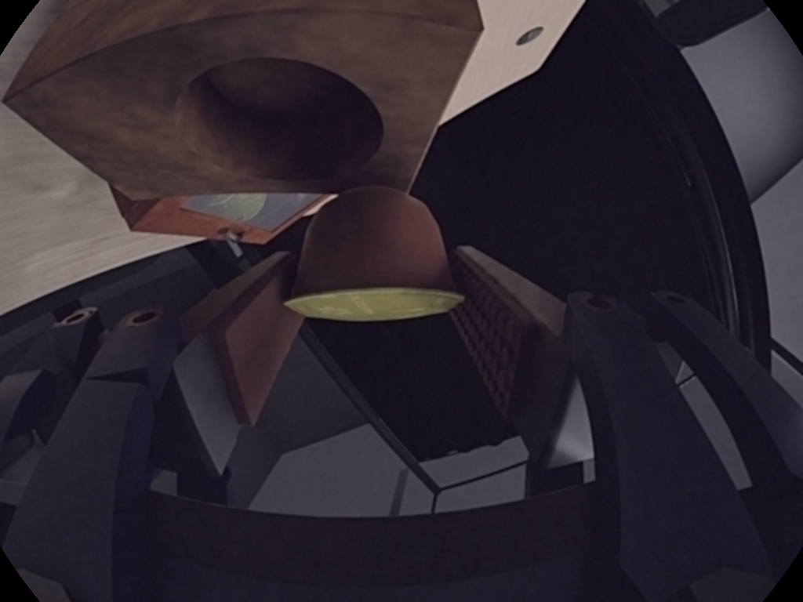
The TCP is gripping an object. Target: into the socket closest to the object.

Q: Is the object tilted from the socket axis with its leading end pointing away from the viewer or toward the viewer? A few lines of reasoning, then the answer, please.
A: If it were straight, the object would be seen about 67° from end-on
It's seen about 63° from end-on
Its tail end leans 67 - 63 = 4° toward the viewer, so its leading end points away from the viewer
Final answer: away

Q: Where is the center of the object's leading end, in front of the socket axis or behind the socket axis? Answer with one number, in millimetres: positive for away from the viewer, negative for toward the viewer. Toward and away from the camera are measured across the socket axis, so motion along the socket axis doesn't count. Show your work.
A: Leading end at (372, 200), socket at (276, 134)
Gap along the axis ≈ 2.0 mm
Pushed straight in, it lands at (372, 194)
Its miss has a component of 52.3 px away from the viewer
Scale that way ≈ 1.75 px/mm
Offset = 52.3 / 1.75 = 29.9 mm
Final answer: 29.9

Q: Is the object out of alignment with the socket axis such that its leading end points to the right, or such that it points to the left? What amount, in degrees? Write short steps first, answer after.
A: Leading end at (372, 200)
30 mm back along its center line: (374, 294)
If it were straight, that would be at (368, 295)
The difference has a component of 4.8 px to the right
At about 3.39 px/mm, that's 4.8 / 3.39 = 1.4 mm
Its tail end leans asin(1.4 / 30) = 3° that way, so its leading end points to the left
Final answer: 3 degrees left

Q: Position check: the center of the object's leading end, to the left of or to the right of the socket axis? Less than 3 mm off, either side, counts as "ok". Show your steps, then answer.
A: Leading end at (372, 200), socket at (276, 134)
Gap along the axis ≈ 2.0 mm
Pushed straight in, it lands at (372, 194)
Its miss has a component of 101.4 px to the right
Scale that way ≈ 3.7 px/mm
Offset = 101.4 / 3.7 = 27.4 mm
Final answer: right
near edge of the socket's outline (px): (265, 57)
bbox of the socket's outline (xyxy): [174, 58, 383, 180]
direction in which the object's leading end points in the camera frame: [-0.04, -0.99, 0.15]
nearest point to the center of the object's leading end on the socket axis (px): (274, 141)
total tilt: 4 degrees
